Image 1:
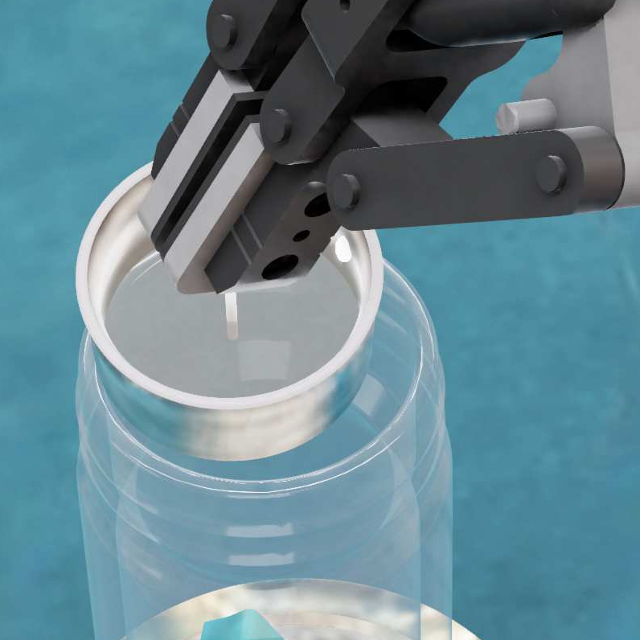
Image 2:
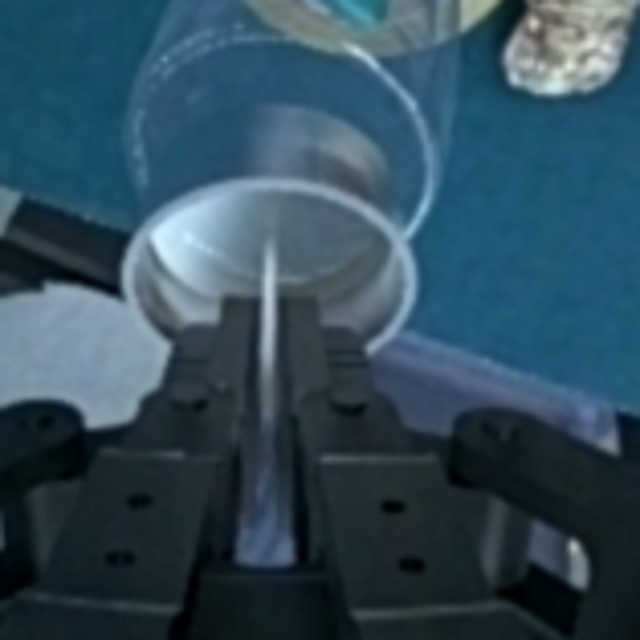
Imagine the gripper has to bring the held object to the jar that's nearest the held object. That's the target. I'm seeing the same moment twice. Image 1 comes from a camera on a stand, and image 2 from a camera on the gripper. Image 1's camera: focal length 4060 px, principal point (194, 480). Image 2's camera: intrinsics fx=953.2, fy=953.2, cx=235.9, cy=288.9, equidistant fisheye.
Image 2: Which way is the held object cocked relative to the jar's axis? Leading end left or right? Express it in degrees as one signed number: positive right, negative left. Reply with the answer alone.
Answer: -10

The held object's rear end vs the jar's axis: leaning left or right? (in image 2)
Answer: Right
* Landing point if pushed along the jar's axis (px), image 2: (276, 184)
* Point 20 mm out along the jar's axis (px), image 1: (253, 276)
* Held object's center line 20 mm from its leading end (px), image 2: (269, 284)
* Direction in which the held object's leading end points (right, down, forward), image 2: [0.04, -0.74, 0.67]
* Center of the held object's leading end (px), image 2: (270, 205)
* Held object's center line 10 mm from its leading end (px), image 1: (231, 307)
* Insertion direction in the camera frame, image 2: [0.21, -0.68, 0.70]
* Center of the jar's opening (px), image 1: (257, 352)
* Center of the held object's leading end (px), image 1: (232, 337)

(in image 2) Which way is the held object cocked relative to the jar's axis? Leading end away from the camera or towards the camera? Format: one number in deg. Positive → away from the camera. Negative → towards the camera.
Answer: -2
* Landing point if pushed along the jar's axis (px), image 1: (234, 361)

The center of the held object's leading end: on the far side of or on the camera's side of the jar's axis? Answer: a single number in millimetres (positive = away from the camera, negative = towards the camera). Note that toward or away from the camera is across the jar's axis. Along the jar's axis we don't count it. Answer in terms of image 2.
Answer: 4
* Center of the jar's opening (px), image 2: (278, 167)
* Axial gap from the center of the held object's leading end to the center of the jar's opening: 6 mm
